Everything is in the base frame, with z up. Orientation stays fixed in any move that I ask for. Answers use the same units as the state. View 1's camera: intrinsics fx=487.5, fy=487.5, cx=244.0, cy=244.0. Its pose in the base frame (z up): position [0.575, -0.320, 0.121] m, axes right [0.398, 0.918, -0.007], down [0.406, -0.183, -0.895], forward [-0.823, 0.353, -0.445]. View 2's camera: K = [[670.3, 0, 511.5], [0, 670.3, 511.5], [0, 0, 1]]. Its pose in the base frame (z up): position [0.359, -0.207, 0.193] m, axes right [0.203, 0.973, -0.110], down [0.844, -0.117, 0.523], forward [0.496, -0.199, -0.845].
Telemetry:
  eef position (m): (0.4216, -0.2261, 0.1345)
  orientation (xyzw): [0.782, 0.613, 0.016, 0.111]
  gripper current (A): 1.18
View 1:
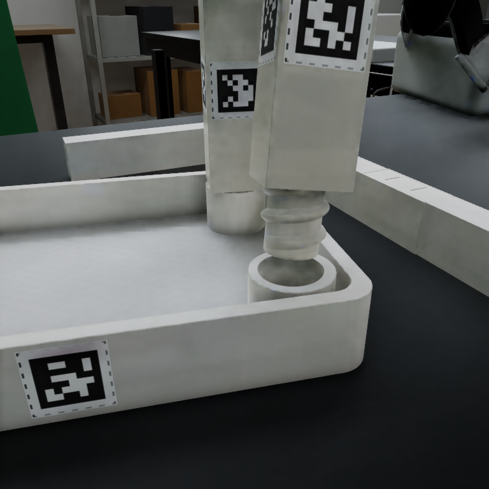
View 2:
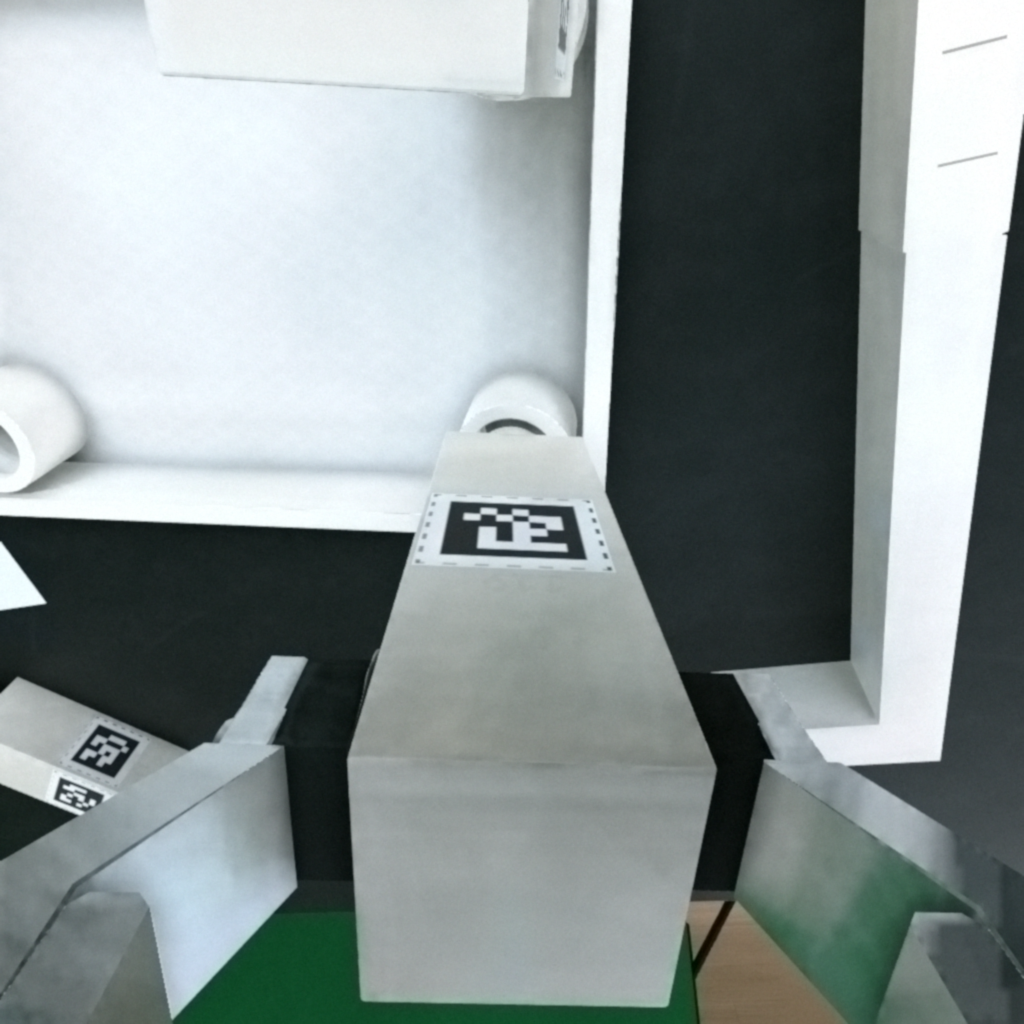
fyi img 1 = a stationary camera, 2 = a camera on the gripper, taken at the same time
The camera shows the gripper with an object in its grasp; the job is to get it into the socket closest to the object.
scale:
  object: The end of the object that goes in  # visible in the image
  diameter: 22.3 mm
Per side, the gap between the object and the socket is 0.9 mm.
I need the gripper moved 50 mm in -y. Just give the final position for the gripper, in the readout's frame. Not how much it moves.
(0.4216, -0.2761, 0.1345)
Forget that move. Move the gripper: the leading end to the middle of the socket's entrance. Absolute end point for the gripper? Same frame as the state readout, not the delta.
(0.4235, -0.2268, 0.1288)
